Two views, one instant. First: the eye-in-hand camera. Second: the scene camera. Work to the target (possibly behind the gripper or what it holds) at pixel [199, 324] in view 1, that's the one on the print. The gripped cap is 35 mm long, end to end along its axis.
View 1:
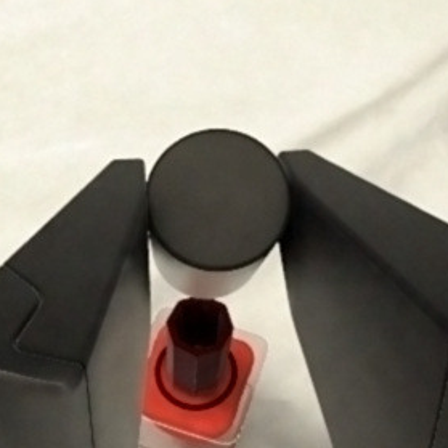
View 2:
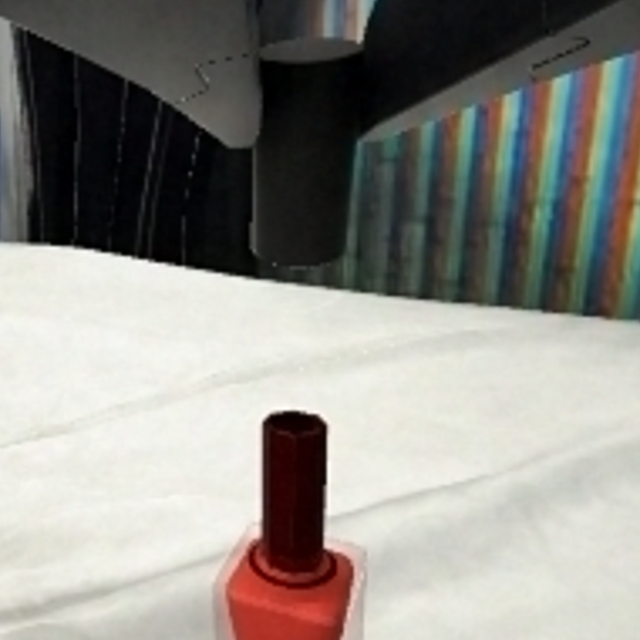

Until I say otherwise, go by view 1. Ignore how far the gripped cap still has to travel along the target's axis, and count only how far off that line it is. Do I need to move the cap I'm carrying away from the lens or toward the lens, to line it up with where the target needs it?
I need to move it toward the lens.

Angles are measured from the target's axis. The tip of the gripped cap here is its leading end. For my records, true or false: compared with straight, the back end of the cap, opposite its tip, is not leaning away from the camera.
True

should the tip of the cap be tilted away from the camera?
no
